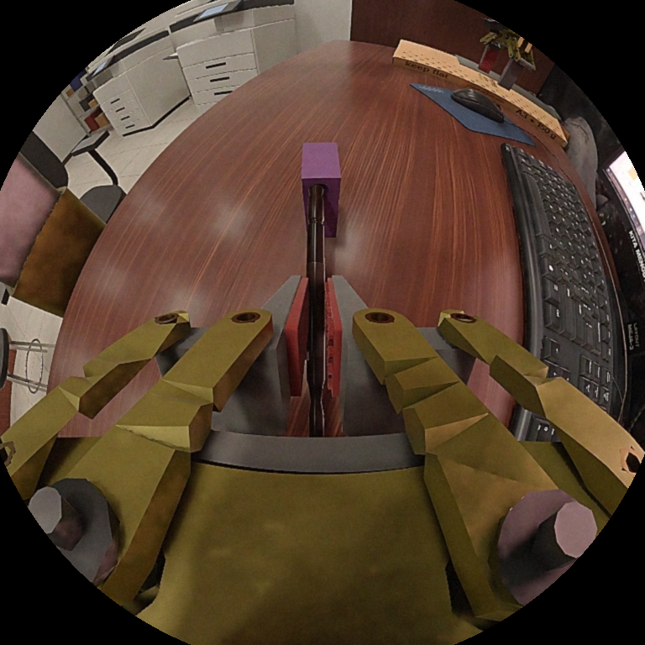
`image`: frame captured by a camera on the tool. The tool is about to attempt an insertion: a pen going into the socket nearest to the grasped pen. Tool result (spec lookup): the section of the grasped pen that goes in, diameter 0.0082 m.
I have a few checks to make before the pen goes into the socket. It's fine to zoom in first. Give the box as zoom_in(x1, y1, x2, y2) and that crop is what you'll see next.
zoom_in(260, 160, 360, 260)
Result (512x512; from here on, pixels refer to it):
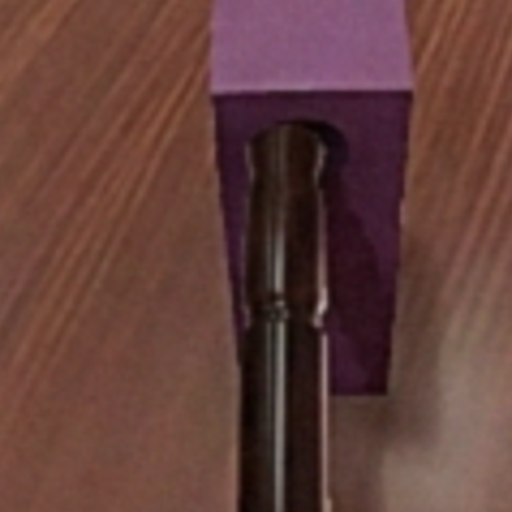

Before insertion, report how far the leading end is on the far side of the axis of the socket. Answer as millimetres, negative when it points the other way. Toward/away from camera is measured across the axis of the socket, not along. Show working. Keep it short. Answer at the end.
Leading end at [284, 141], socket at [302, 151]
Gap along the axis ≈ 1.6 mm
Pushed straight in, it lands at [284, 131]
Its miss has a component of 19.8 px towards the camera
Scale that way ≈ 6.46 px/mm
Offset = 19.8 / 6.46 = 3.1 mm
Answer: -3.1

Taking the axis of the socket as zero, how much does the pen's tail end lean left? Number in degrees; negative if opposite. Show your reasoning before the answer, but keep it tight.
Leading end at [284, 141]
30 mm back along its center line: [282, 394]
If it were straight, that would be at [287, 360]
The difference has a component of 6.4 px left
At about 10.53 px/mm, that's 6.4 / 10.53 = 0.6 mm
Its tail end leans asin(0.6 / 30) = 1° that way, so its leading end points right
Answer: 1

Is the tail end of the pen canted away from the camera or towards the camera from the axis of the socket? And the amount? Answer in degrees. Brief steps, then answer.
If it were straight, the pen would be seen about 43° from end-on
It's seen about 57° from end-on
Its tail end leans 57 - 43 = 14° away from the camera, so its leading end points towards the camera
Answer: Away, 14°

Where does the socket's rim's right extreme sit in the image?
[349, 150]

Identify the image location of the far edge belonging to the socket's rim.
[303, 182]

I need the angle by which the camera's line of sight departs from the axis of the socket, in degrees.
44°

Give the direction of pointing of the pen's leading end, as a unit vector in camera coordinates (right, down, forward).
[0.00, -1.00, 0.02]

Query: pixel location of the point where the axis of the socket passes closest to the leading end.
[303, 161]

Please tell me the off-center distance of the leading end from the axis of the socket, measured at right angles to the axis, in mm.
3.6 mm
